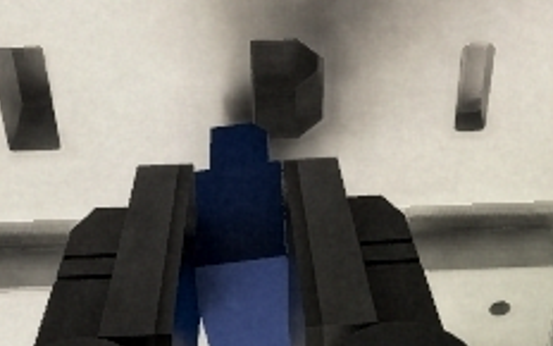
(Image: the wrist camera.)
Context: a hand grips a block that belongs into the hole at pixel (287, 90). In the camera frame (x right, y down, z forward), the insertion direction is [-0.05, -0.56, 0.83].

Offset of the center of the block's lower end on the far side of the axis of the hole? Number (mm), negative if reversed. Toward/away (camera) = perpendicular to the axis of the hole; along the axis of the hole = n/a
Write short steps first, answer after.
Leading end at x=246, y=165, hole at x=287, y=90
Gap along the axis ≈ 3.4 mm
Pushed straight in, it lands at x=246, y=148
Its miss has a component of 56.5 px to the far side
Scale that way ≈ 5.07 px/mm
Offset = 56.5 / 5.07 = 11.1 mm
Answer: 11.1
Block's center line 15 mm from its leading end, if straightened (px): x=246, y=246
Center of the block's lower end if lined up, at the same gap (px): x=287, y=107
